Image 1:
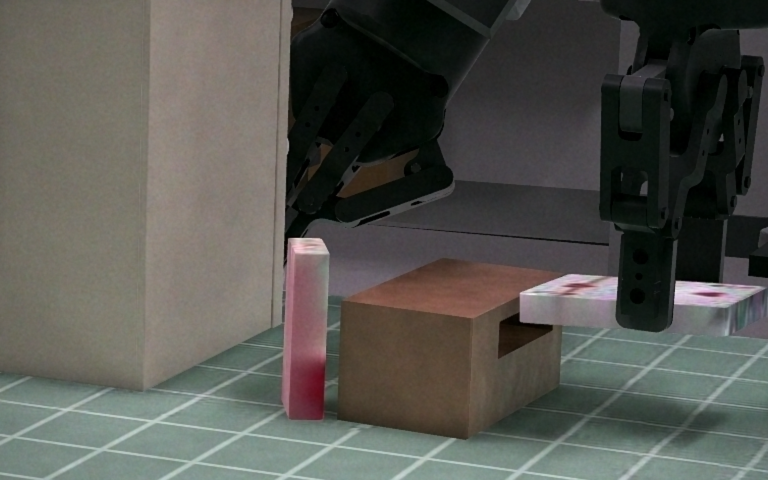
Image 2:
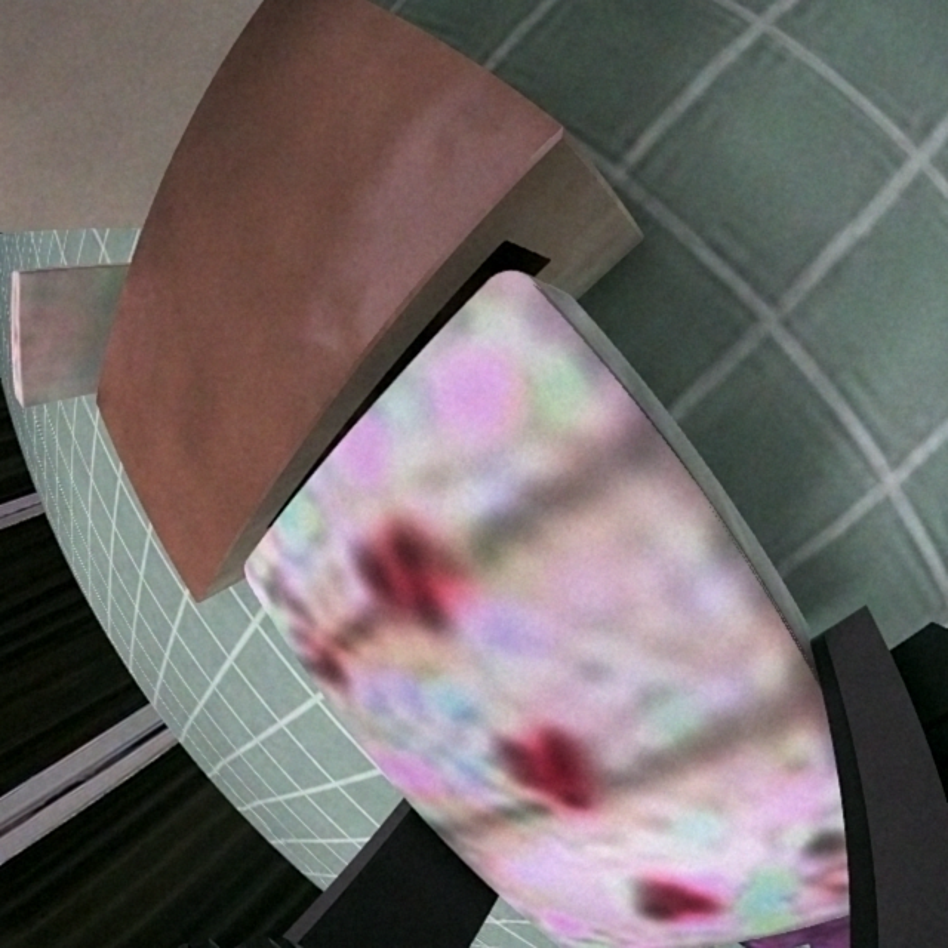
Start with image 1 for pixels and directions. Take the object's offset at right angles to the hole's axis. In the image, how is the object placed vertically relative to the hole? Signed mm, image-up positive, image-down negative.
+12.9 mm

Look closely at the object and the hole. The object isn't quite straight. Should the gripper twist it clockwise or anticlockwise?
anticlockwise

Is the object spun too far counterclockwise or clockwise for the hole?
Clockwise

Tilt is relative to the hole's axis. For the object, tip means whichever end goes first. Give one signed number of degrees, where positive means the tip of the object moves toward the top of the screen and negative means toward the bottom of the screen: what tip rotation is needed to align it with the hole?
3

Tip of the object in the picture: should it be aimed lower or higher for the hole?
higher

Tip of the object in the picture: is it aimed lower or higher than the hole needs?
lower
